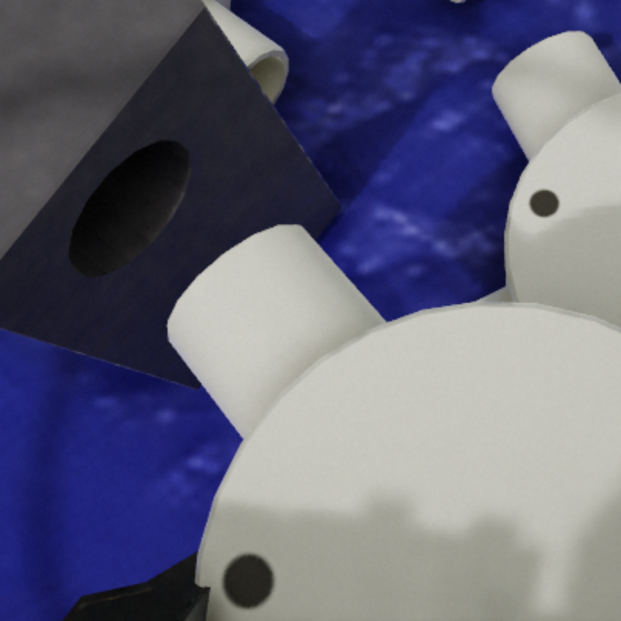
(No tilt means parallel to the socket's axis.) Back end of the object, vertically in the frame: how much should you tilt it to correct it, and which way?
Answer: 12°, up
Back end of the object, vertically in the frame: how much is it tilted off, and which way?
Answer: 12°, down
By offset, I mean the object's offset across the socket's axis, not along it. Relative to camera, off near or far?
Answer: Near
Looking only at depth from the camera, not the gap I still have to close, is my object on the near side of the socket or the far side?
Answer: It's on the near side.
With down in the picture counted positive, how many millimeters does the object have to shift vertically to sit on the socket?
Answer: 1 mm
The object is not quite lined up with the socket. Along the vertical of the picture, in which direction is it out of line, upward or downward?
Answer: Upward
